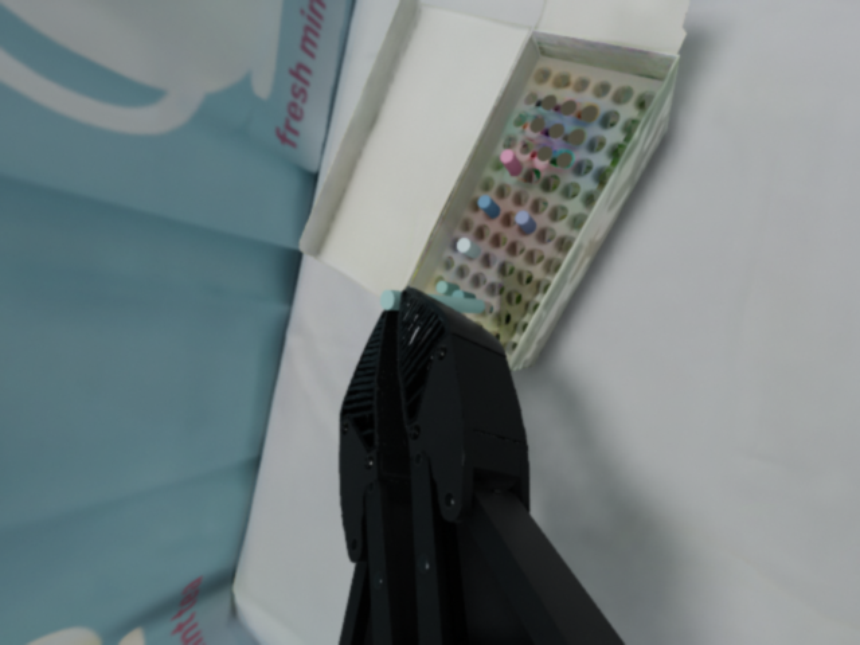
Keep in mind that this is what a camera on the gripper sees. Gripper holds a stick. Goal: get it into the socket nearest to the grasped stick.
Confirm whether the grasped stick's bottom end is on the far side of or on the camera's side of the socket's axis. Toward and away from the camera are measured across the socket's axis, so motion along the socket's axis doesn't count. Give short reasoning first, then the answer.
Leading end at [479, 306], socket at [486, 308]
Gap along the axis ≈ 22.1 mm
Pushed straight in, it lands at [491, 309]
Its miss has a component of 5.6 px towards the camera
Scale that way ≈ 1.56 px/mm
Offset = 5.6 / 1.56 = 3.6 mm
So: Camera's side
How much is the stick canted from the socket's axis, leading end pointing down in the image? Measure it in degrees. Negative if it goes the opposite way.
-5
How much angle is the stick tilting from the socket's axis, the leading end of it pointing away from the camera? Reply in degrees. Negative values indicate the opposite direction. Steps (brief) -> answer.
If it were straight, the stick would be seen about 21° from end-on
It's seen about 33° from end-on
Its back end leans 33 - 21 = 12° away from the camera, so its leading end points towards the camera
So: -12
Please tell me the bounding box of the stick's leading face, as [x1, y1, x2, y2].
[473, 299, 485, 313]
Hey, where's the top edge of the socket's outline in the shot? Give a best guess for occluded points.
[488, 301]
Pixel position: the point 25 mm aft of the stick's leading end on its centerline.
[452, 304]
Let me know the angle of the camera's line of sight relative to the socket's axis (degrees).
19
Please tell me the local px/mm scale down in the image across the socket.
1.6
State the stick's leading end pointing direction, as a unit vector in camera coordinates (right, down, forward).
[0.65, 0.01, 0.76]
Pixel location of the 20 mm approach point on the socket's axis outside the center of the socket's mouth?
[474, 305]
